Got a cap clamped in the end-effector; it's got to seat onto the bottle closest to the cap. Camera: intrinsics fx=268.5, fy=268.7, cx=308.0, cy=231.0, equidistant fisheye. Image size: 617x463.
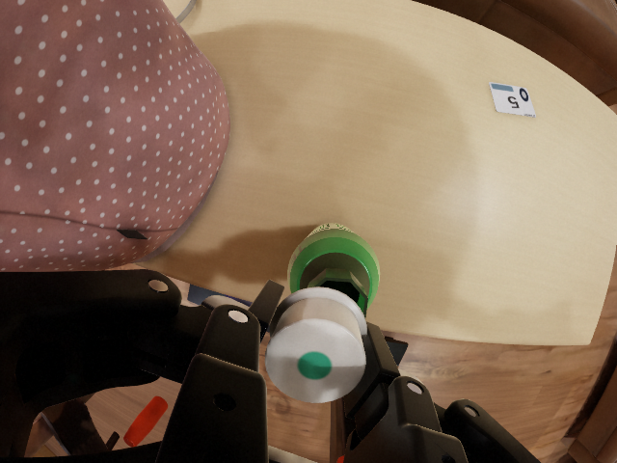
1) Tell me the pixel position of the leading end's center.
(318, 332)
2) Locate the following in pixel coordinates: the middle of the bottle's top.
(336, 308)
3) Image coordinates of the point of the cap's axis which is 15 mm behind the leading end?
(315, 352)
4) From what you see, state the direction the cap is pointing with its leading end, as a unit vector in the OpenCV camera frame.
[0.08, -0.06, 0.99]
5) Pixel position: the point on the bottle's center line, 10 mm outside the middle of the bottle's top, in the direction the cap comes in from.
(336, 316)
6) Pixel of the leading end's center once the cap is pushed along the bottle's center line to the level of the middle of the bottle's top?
(320, 314)
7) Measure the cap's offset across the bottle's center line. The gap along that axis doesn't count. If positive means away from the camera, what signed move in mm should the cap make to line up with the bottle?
-3.1 mm
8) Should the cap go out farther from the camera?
No
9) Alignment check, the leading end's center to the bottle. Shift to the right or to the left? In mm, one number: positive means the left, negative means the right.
-7.0
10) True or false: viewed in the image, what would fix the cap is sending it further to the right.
True
